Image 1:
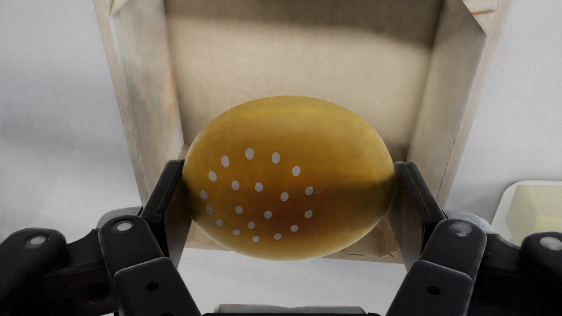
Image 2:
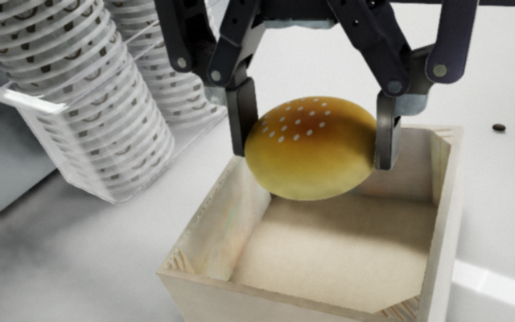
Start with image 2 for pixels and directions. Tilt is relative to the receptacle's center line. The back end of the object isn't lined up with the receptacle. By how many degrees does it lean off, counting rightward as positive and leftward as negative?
+3°
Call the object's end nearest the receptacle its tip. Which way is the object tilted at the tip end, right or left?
Left
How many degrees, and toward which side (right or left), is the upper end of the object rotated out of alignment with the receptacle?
3° to the right
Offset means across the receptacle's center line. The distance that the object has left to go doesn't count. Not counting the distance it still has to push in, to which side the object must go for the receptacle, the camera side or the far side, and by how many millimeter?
To the camera side, 5.1 mm.
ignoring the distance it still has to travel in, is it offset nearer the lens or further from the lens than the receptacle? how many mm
further from the lens, 5.1 mm
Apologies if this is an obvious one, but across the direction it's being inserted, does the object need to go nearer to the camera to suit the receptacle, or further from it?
nearer
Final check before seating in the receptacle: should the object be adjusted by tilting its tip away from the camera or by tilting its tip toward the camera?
It should be adjusted by tilting its tip 4° toward the camera.
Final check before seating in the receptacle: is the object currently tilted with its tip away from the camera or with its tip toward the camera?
It is tilted with its tip 4° away from the camera.
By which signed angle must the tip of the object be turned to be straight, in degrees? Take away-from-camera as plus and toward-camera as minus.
-4°
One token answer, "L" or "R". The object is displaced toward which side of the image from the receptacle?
R
